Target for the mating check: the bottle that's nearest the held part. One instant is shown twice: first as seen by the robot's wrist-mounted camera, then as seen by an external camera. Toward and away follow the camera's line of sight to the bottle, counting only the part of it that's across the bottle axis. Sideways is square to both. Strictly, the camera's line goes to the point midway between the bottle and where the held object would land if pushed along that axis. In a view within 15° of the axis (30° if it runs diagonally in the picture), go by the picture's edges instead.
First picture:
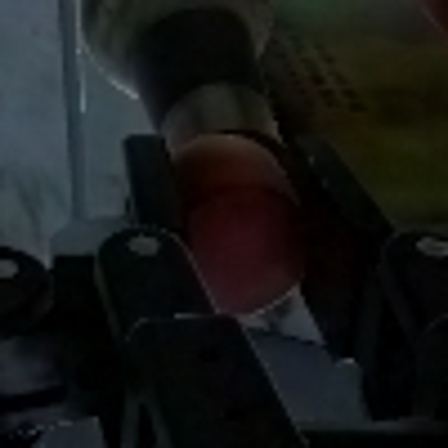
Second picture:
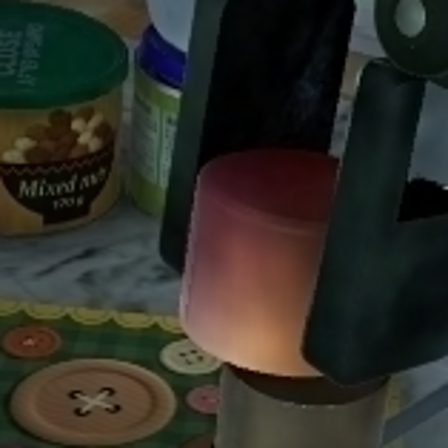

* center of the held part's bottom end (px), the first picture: (215, 198)
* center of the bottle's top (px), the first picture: (234, 180)
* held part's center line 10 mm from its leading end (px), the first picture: (224, 225)
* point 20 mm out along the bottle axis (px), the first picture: (258, 246)
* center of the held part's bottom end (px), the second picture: (280, 326)
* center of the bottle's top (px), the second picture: (309, 354)
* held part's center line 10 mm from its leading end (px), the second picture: (292, 253)
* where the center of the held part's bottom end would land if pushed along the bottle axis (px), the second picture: (278, 345)
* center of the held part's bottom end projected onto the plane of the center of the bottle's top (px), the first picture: (213, 189)
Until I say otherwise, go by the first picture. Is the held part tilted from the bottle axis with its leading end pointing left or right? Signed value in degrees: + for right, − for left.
0
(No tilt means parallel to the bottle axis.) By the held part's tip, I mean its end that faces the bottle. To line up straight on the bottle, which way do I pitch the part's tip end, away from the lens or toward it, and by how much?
Toward the lens, 6°
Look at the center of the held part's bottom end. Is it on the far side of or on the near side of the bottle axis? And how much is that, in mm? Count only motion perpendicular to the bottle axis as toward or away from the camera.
0 mm
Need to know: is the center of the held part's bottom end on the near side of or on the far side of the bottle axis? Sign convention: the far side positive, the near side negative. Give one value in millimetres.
0
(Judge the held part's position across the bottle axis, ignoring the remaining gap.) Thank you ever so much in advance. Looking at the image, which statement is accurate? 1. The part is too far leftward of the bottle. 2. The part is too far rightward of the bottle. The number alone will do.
1
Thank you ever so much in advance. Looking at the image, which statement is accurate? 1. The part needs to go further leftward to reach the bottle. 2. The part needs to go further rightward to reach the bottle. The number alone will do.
2
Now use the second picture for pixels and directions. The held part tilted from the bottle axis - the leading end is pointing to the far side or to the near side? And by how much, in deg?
5° to the near side
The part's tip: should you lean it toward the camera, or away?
away
